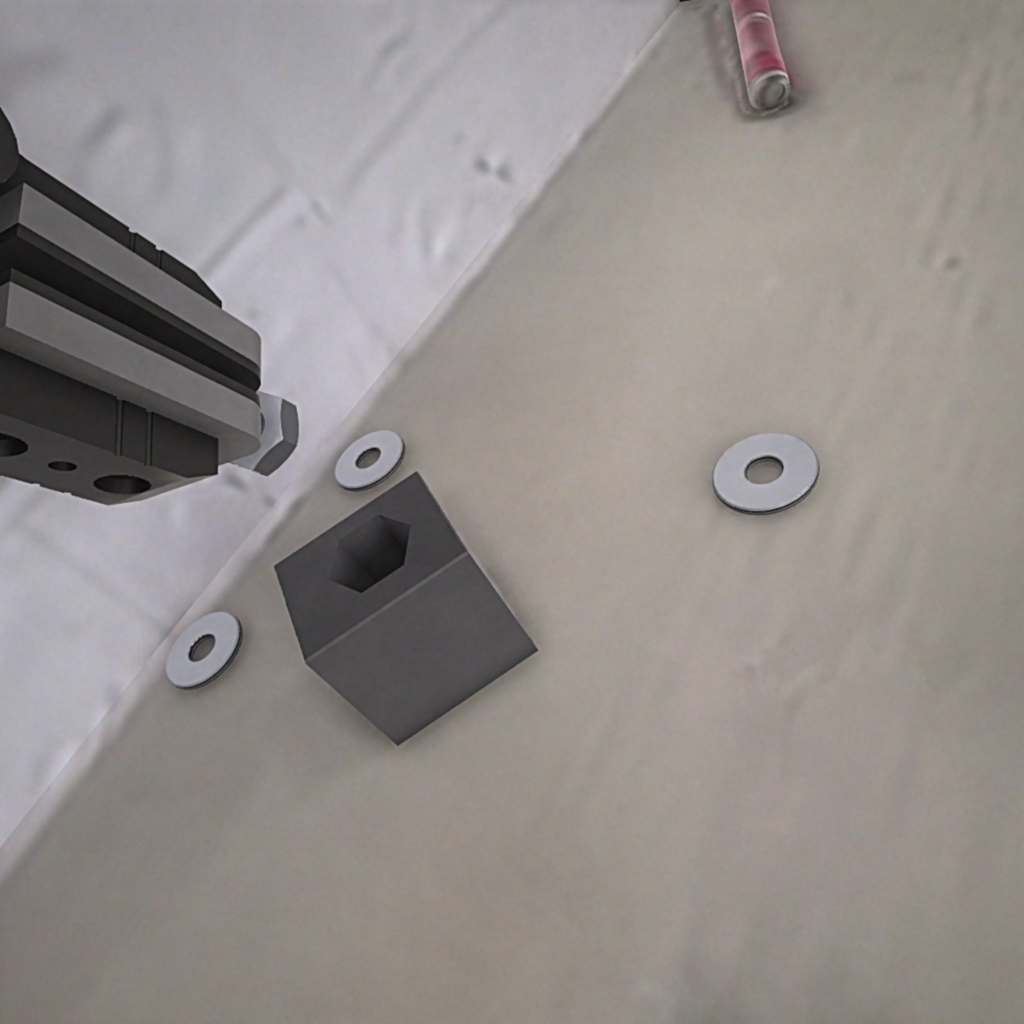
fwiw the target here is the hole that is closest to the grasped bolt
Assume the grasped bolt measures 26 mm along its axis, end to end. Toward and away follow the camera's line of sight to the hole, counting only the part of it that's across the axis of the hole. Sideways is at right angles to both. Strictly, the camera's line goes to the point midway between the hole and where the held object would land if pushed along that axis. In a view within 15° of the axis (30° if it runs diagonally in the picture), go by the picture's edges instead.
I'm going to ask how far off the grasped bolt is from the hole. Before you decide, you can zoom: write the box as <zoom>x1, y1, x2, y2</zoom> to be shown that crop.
<zoom>160, 340, 460, 640</zoom>
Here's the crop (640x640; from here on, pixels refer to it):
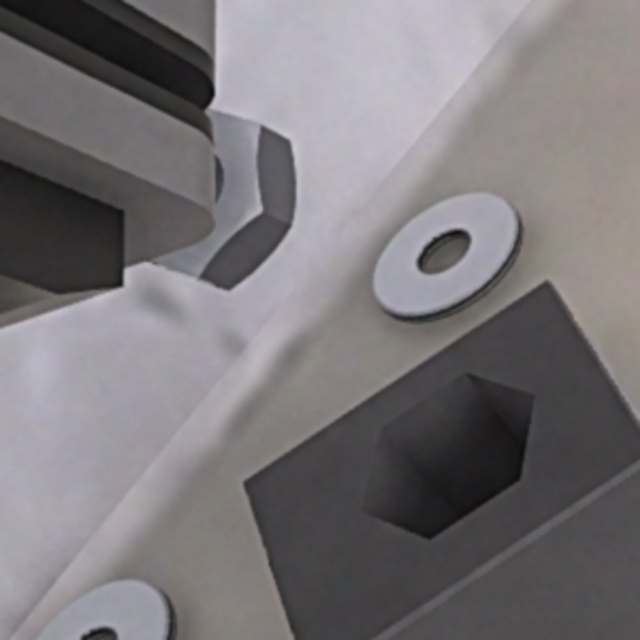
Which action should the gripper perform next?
Swing the grasped bolt's top 18° to the right and 15° further from the camera, pivoting on its leading end. Move the grasped bolt 2.0 mm nearer to the camera. Then guide it straight in.
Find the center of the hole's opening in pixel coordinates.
[448, 453]
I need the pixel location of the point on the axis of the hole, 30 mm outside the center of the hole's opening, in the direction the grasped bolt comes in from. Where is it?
[235, 203]
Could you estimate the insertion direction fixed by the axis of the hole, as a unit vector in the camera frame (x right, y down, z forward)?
[0.38, 0.62, 0.68]
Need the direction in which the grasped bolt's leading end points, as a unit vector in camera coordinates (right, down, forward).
[0.45, 0.25, 0.86]
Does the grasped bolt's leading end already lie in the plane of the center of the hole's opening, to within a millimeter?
no
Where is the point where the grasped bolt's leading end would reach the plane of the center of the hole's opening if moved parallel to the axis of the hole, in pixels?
[435, 443]
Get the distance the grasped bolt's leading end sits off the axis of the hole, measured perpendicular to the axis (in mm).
2.0
